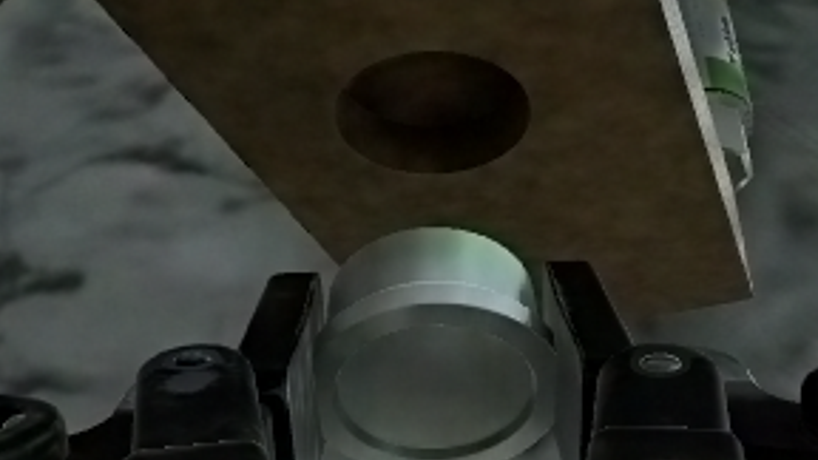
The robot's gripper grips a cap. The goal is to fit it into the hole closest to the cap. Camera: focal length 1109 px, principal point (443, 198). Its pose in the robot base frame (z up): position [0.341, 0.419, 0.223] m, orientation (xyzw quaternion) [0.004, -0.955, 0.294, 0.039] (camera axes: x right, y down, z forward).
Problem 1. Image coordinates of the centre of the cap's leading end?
(431, 303)

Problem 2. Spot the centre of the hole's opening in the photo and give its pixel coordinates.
(432, 117)

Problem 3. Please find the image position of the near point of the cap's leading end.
(429, 226)

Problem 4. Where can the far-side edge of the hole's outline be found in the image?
(433, 173)

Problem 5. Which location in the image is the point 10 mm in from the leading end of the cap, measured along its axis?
(433, 356)

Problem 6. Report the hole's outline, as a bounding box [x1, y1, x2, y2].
[334, 51, 530, 173]

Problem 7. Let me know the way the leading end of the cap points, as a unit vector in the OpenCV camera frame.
[-0.04, -0.64, 0.77]

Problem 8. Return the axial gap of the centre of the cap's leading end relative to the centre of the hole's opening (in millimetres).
33

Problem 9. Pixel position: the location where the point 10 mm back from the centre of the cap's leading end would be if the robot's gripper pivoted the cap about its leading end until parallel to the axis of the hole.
(432, 368)

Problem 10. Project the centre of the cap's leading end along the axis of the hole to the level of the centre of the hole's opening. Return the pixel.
(429, 117)

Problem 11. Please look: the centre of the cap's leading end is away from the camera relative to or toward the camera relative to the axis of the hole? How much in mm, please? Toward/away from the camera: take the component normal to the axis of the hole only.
0 mm

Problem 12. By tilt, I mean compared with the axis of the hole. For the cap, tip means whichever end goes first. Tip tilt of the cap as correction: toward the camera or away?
As correction, the tip should be tilted 16° toward the camera.

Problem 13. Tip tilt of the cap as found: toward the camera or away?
As found, the tip is tilted 16° away from the camera.

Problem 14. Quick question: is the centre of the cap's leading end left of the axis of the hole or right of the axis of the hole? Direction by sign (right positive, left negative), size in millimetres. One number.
0

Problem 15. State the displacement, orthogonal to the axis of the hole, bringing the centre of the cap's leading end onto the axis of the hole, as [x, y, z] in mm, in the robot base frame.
[-0.5, 0.0, 0.1]

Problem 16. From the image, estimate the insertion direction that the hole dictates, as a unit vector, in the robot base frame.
[0.00, -1.00, 0.00]

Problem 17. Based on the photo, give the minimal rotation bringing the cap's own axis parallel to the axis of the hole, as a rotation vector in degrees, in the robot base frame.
[-16, 0, 0]

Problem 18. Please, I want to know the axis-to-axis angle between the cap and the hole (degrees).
16
